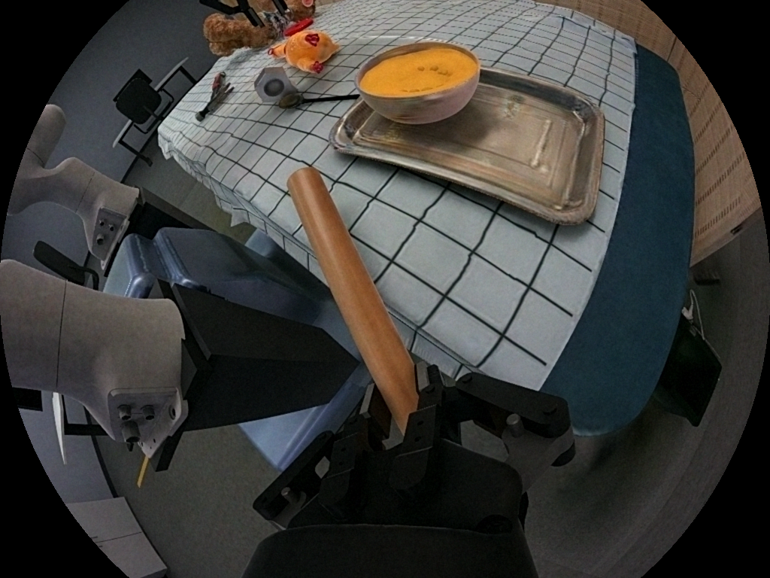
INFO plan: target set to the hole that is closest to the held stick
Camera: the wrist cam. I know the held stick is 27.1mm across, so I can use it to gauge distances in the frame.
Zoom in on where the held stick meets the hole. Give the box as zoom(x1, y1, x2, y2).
zoom(90, 50, 440, 400)
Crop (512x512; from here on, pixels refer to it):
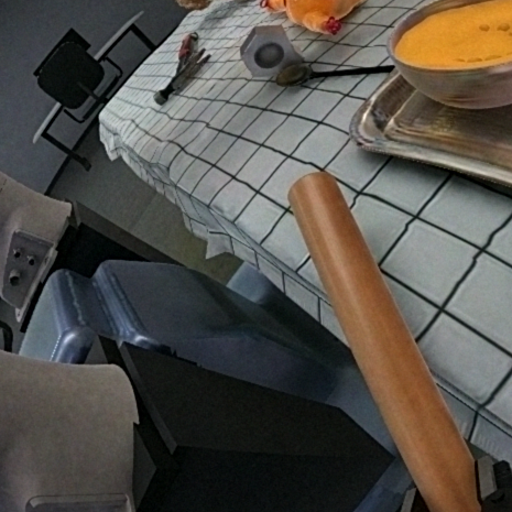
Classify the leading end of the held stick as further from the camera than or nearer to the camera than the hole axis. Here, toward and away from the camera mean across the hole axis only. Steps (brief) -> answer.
Leading end at (311, 188), hole at (269, 55)
Gap along the axis ≈ 243.9 mm
Pushed straight in, it lands at (267, 47)
Its miss has a component of 8.7 px nearer to the camera
Scale that way ≈ 0.86 px/mm
Offset = 8.7 / 0.86 = 10.1 mm
Answer: Nearer
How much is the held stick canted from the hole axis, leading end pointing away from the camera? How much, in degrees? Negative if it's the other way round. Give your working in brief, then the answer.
Leading end at (311, 188)
50 mm back along its center line: (345, 264)
If it were straight, that would be at (334, 256)
The difference has a component of 13.2 px further from the camera
At about 1.32 px/mm, that's 13.2 / 1.32 = 10.0 mm
Its rear end leans asin(10.0 / 50) = 12° that way, so its leading end points nearer to the camera
Answer: -12
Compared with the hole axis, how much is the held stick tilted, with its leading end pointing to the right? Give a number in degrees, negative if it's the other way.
-4
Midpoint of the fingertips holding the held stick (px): (457, 497)
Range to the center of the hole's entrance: 43.2 cm
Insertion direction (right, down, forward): [-0.39, -0.85, 0.35]
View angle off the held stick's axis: 52°
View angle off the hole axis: 20°
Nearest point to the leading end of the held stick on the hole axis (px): (315, 201)
